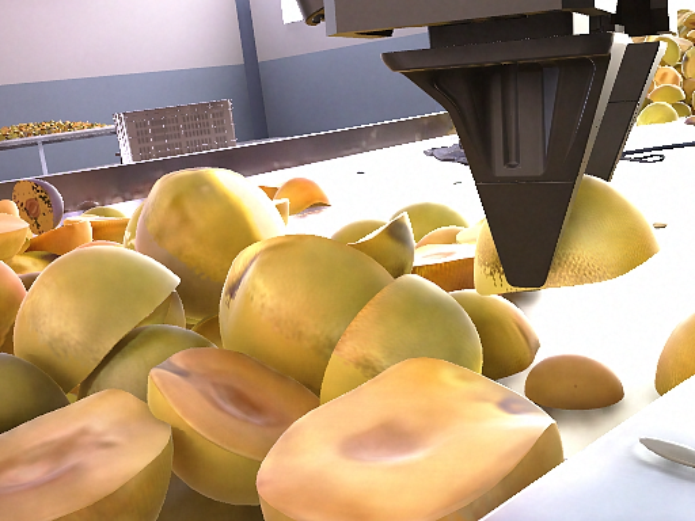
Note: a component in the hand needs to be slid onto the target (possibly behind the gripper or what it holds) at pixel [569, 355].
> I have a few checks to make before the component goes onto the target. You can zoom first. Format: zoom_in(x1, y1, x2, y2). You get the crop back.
zoom_in(385, 190, 695, 500)
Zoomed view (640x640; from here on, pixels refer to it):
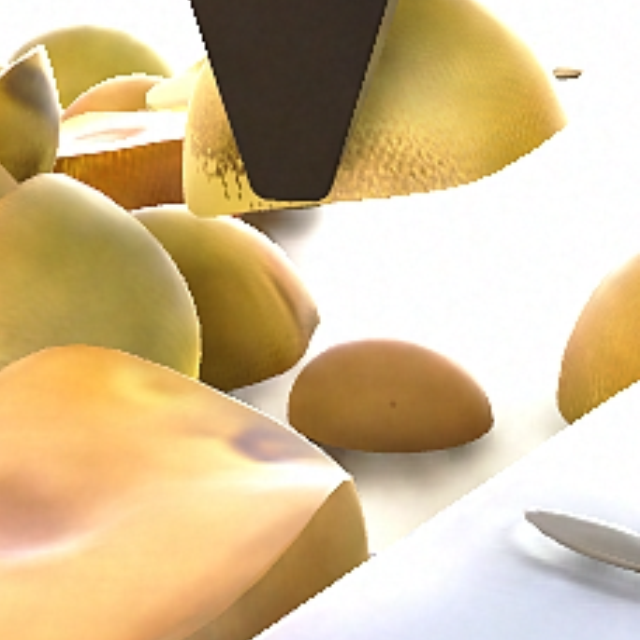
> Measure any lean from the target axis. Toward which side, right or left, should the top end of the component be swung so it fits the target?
right
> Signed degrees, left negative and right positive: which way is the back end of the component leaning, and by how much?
-6.5°
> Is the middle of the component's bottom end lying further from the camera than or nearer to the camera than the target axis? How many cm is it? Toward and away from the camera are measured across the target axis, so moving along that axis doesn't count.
nearer, 0.83 cm
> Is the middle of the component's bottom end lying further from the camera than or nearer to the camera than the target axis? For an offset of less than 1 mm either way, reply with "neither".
nearer
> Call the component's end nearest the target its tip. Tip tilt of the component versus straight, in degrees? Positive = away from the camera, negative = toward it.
-2.6°
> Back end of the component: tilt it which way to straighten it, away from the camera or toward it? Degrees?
Toward the camera, 2.6°
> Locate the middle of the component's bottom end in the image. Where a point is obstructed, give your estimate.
[371, 167]
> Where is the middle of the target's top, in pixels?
[381, 341]
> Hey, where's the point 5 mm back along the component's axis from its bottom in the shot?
[365, 136]
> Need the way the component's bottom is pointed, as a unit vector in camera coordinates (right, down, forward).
[0.22, 0.97, 0.13]
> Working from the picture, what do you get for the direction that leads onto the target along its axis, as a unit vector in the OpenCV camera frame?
[0.12, 0.97, 0.20]
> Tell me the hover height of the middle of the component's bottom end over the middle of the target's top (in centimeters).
3.20 cm
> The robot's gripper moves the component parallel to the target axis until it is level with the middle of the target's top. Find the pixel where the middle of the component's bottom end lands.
[385, 358]
